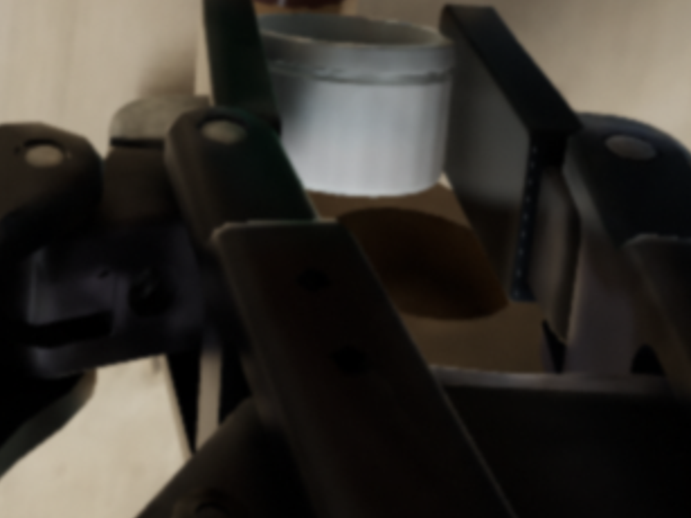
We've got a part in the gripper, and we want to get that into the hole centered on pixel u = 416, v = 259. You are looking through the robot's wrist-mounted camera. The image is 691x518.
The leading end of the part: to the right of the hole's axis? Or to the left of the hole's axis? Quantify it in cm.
1.24 cm left

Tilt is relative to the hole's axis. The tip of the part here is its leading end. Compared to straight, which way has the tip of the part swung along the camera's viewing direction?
Toward the camera

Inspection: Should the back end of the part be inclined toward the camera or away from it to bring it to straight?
The back end should be inclined 13° toward the camera.

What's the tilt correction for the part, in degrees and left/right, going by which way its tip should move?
4° left

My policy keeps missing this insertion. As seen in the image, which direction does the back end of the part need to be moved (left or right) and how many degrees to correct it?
Right, 4 degrees

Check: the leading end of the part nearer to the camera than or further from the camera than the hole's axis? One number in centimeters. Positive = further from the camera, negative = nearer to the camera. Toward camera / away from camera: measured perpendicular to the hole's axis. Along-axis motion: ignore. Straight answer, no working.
-1.99

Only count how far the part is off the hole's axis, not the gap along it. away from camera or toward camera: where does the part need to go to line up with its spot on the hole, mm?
away from camera, 19.9 mm

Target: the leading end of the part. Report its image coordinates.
(337, 170)

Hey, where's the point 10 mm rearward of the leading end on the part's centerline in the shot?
(341, 98)

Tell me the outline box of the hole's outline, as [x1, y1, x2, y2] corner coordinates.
[318, 207, 518, 320]

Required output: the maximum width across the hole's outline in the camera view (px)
206

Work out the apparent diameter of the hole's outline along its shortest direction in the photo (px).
103

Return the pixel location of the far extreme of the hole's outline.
(419, 210)

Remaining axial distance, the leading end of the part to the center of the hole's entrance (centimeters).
2.27 cm

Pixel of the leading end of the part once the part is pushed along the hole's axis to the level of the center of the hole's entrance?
(322, 315)

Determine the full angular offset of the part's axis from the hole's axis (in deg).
13
